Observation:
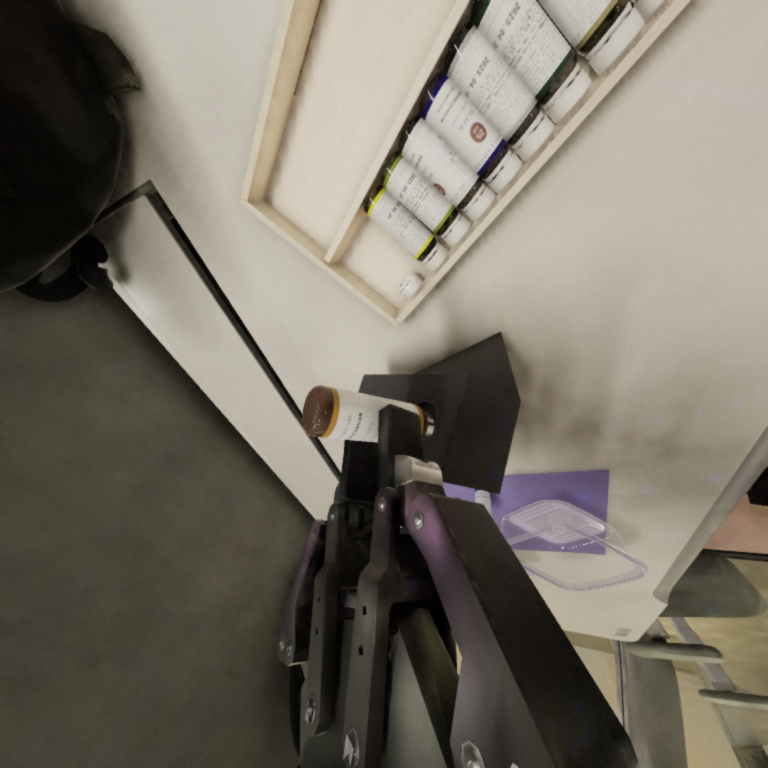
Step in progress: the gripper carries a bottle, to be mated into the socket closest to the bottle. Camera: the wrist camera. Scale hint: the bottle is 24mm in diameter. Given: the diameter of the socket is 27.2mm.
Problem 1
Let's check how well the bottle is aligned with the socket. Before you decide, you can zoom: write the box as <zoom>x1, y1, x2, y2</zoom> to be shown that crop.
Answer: <zoom>250, 260, 540, 550</zoom>
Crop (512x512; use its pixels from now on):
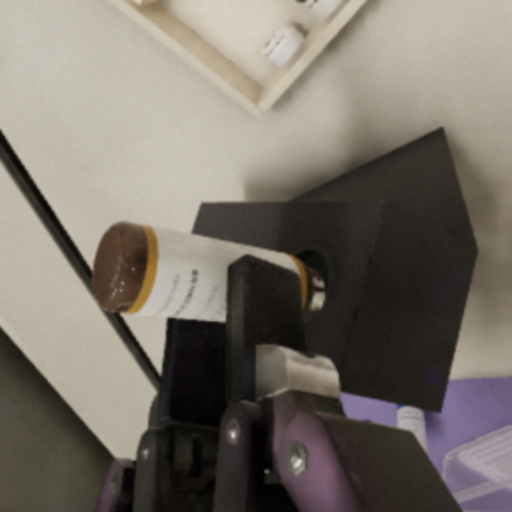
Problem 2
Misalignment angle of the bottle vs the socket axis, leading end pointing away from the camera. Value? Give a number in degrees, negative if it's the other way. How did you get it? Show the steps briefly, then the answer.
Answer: Leading end at x=305, y=293
50 mm back along its center line: x=180, y=274
If it were straight, that would be at x=180, y=250
The difference has a component of 6.6 px closer to the camera
At about 1.46 px/mm, that's 6.6 / 1.46 = 4.5 mm
Its tail end leans asin(4.5 / 50) = 5° that way, so its leading end points farther from the camera
Answer: 5
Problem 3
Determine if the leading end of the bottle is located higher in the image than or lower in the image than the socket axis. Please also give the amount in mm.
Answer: lower, 3.3 mm
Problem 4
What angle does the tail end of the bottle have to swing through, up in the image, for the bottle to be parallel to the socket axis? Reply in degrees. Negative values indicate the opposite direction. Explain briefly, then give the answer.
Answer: Leading end at x=305, y=293
50 mm back along its center line: x=180, y=274
If it were straight, that would be at x=180, y=250
The difference has a component of 22.5 px down in the image
At about 3.5 px/mm, that's 22.5 / 3.5 = 6.4 mm
Its tail end leans asin(6.4 / 50) = 7° that way, so its leading end points up in the image
Answer: 7
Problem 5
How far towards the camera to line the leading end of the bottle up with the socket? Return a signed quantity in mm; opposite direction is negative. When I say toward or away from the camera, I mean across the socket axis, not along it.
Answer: -17.0
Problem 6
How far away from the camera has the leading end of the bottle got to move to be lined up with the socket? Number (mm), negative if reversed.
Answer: 17.0
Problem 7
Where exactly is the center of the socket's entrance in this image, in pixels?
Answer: x=303, y=282
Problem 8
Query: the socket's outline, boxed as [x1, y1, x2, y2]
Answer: [280, 249, 328, 317]
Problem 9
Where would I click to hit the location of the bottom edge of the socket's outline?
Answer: x=292, y=316
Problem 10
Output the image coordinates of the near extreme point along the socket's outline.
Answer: x=326, y=290
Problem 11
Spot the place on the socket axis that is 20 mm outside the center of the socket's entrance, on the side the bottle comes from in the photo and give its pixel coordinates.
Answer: x=263, y=268
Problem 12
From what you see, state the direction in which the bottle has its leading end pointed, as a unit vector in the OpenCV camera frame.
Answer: [0.79, 0.20, 0.58]
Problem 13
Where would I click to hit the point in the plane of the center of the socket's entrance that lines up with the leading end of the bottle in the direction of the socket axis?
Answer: x=329, y=301
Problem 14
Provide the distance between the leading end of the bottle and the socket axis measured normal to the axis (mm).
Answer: 17.4 mm
